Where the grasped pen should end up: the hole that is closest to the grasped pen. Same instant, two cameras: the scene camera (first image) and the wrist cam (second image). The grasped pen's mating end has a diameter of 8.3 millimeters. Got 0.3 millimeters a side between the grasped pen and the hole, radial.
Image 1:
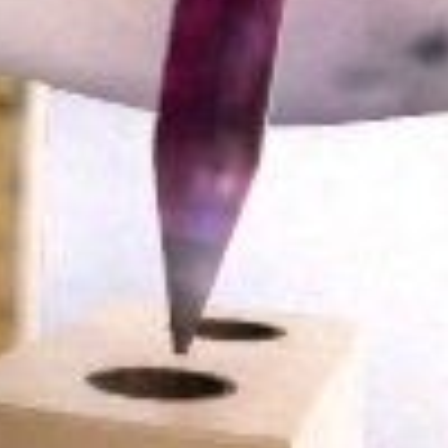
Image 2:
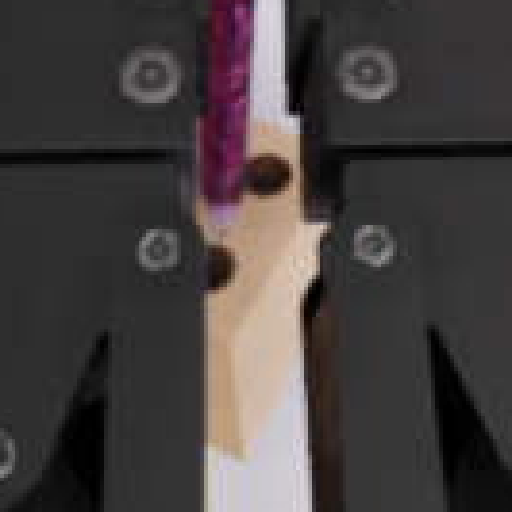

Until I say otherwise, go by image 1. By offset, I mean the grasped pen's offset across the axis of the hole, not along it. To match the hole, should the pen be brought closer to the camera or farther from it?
Closer
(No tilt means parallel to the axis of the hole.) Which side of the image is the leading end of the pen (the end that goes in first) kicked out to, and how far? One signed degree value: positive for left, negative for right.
5°
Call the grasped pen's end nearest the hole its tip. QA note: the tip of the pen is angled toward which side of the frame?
Left
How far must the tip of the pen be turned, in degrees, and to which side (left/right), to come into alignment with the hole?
5 degrees, right
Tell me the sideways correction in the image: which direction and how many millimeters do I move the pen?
Left, 1.2 mm
